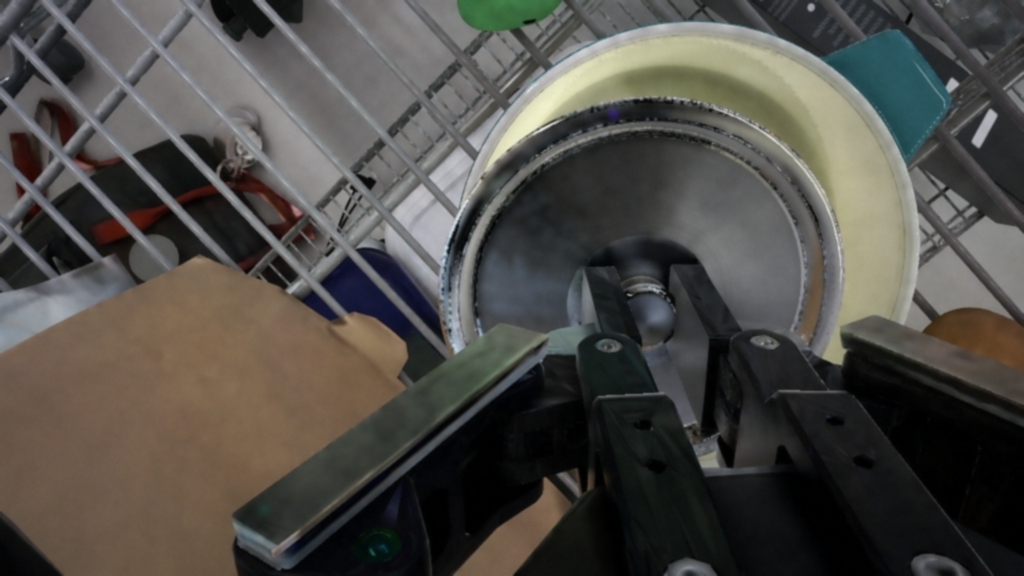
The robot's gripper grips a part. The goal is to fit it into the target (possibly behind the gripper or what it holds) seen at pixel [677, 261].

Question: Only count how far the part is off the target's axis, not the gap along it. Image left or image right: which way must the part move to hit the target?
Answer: Image right
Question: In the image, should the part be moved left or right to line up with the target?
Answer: Right
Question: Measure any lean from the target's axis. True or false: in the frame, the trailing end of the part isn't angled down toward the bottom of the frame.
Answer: False
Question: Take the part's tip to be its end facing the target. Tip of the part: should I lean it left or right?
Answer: Right.
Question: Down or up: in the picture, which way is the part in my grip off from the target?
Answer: down
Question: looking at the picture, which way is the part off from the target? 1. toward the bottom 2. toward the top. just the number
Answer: 1
